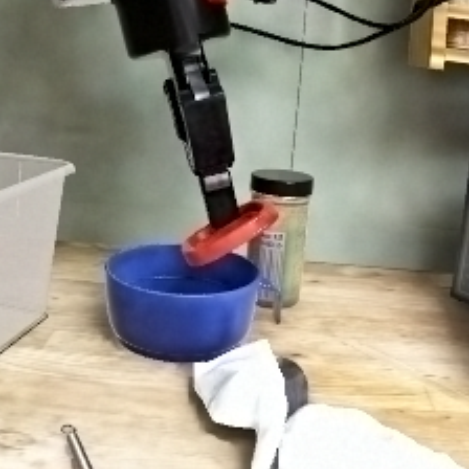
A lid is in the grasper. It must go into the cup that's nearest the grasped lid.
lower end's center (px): [229, 238]
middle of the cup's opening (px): [182, 266]
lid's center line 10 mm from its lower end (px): [222, 225]
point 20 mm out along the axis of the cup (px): [184, 238]
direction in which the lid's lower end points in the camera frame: [0.51, 0.84, 0.16]
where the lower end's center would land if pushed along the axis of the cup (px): [227, 272]
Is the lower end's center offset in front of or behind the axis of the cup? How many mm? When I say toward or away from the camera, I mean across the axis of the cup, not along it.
Unclear from this view: probably between 21.0 mm in front and 2.0 mm in front. A closer look or another angle would help.
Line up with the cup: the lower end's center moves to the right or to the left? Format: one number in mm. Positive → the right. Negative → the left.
-30.6
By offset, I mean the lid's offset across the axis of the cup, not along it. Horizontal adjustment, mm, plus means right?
-30.6 mm
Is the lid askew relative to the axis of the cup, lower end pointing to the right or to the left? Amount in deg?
33° right
